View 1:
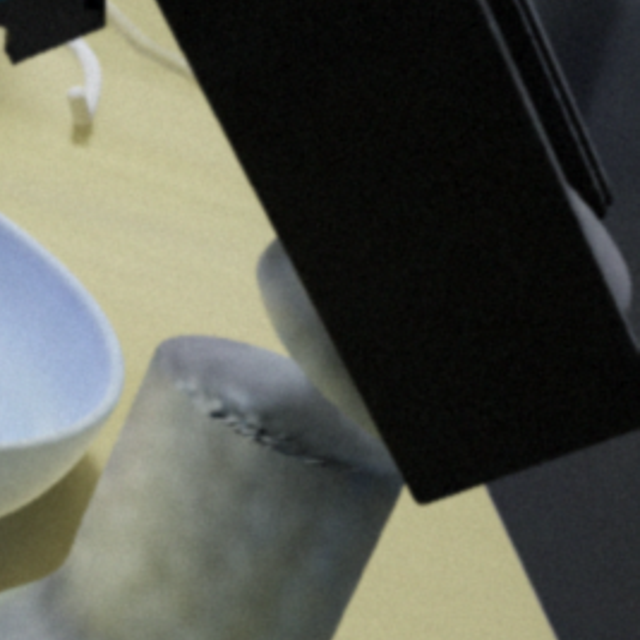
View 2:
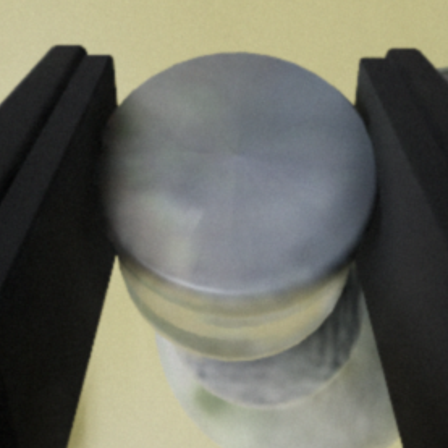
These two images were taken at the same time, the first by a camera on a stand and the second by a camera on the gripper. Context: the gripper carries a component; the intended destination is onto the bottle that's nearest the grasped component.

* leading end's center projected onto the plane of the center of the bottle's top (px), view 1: (341, 413)
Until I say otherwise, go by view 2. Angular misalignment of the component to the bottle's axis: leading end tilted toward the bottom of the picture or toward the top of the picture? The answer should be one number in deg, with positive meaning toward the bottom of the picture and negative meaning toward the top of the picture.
16
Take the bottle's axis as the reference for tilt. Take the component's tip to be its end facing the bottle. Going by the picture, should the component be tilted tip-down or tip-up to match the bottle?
tip-up
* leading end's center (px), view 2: (235, 246)
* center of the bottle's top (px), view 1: (285, 404)
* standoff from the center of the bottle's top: 0.0059 m
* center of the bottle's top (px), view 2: (261, 298)
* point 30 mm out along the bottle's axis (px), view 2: (216, 282)
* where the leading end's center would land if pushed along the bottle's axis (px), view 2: (242, 251)
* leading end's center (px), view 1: (365, 361)
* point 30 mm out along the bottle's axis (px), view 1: (410, 126)
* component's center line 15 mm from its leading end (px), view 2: (236, 190)
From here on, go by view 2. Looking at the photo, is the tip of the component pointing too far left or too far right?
It's pointing too far left.
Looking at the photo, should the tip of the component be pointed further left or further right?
It should be pointed further right.
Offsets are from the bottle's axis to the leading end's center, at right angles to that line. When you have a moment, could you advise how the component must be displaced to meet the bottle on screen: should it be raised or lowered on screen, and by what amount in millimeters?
Lowered, 6.2 mm
